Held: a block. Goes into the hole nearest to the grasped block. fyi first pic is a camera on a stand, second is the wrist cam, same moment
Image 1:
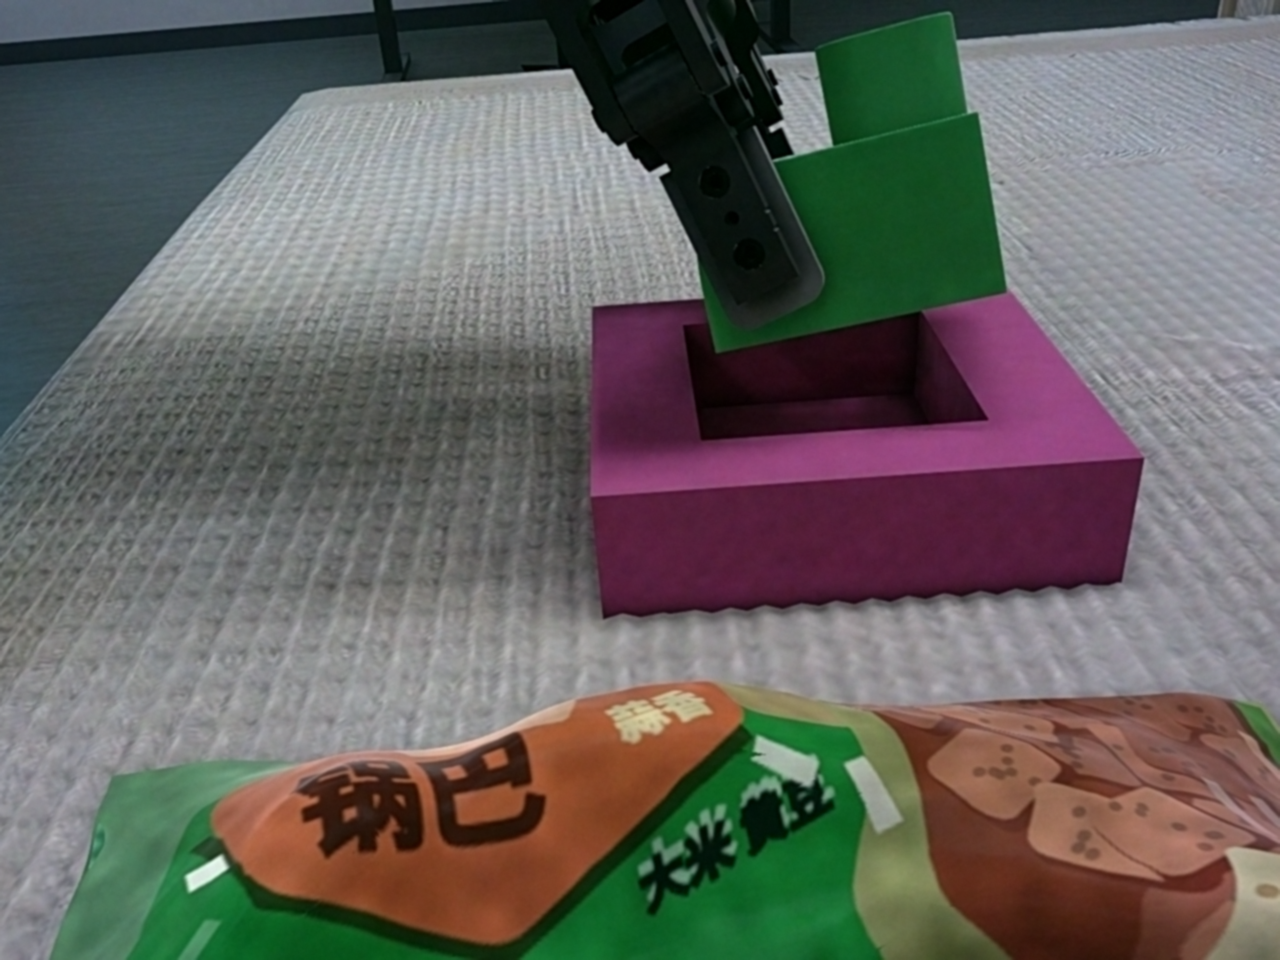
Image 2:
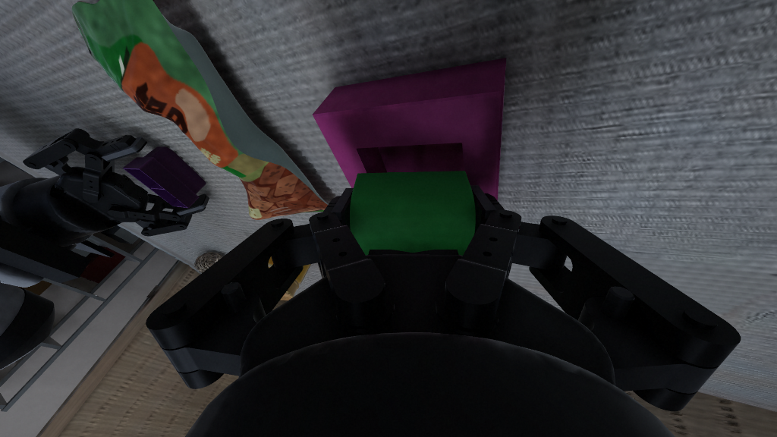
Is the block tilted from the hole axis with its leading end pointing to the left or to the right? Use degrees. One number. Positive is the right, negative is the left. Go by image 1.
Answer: 12.5
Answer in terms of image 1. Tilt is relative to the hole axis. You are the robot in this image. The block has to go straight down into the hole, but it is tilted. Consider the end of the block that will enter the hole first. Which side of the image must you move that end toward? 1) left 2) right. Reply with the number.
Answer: 1
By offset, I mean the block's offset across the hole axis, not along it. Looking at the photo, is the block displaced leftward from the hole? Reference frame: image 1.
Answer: No
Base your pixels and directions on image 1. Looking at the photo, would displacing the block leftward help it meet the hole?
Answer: Yes
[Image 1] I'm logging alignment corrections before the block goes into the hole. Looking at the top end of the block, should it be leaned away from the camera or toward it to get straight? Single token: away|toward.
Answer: toward
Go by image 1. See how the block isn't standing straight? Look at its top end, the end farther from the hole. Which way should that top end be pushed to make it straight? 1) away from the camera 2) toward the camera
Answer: 2
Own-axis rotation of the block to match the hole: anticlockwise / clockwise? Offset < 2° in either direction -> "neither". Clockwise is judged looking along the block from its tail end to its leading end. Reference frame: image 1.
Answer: anticlockwise
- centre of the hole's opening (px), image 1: [821, 368]
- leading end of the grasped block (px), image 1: [859, 303]
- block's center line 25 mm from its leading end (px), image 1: [839, 199]
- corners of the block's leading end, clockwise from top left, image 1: [746, 311], [983, 260], [1008, 293], [715, 353]
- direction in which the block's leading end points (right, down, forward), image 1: [0.23, 0.94, 0.24]
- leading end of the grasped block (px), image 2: [410, 213]
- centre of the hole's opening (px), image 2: [415, 186]
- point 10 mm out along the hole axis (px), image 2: [411, 196]
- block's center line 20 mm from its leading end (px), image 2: [410, 234]
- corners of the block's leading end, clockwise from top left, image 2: [357, 173], [465, 170], [453, 246], [368, 246]
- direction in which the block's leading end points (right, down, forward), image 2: [0.05, -0.65, 0.76]
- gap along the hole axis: 17 mm
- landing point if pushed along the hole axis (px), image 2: [416, 195]
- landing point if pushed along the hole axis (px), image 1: [857, 367]
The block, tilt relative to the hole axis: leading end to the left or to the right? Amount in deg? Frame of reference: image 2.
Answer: 11.6° left
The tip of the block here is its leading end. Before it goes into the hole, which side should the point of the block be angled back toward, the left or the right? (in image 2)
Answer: It should be angled back toward the right.
